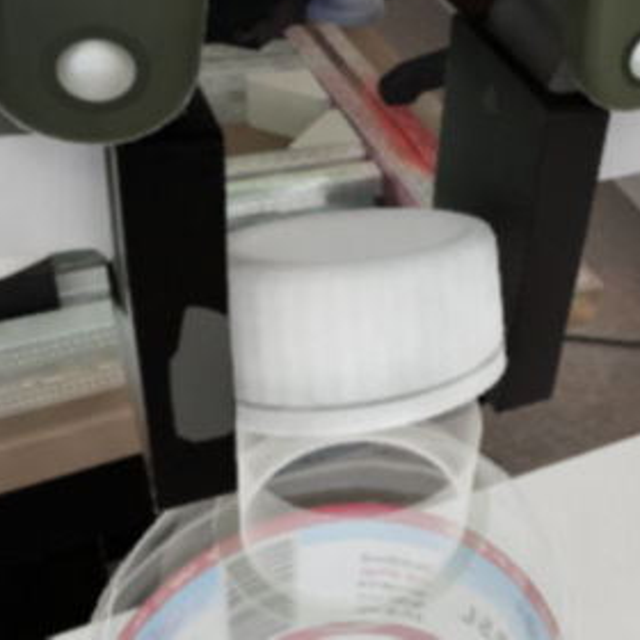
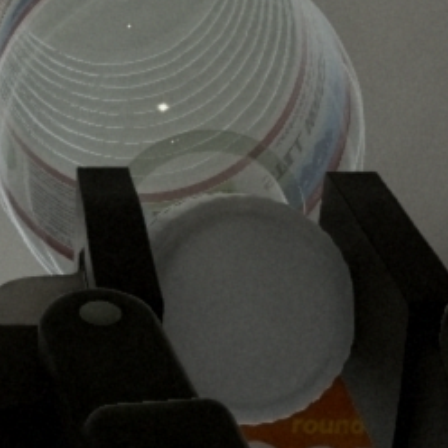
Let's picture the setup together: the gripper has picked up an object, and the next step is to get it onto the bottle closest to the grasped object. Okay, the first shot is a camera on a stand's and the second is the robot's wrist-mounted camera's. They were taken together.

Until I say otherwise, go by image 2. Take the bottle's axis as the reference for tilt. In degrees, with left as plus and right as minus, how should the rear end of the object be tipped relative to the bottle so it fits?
+8.2°
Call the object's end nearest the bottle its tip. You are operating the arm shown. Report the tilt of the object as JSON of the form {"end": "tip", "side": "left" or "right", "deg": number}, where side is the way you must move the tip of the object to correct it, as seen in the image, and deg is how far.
{"end": "tip", "side": "right", "deg": 8.2}
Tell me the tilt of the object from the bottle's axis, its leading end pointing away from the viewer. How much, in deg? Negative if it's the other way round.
23.5
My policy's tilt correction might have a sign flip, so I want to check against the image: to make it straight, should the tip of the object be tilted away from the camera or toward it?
The tip should be tilted toward the camera.
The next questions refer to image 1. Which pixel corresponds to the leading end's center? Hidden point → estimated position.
(363, 372)
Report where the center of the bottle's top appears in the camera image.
(358, 501)
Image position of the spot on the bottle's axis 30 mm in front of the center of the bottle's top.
(371, 298)
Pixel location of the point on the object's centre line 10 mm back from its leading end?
(352, 276)
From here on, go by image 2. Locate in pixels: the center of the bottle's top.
(205, 226)
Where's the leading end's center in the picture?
(224, 299)
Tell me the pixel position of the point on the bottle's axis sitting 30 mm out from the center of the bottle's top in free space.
(241, 334)
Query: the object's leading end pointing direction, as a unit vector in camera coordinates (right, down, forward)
[-0.03, 0.08, 1.00]
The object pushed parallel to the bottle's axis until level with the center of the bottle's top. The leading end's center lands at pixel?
(202, 228)
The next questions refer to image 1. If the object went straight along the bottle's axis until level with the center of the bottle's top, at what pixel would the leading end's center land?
(355, 505)
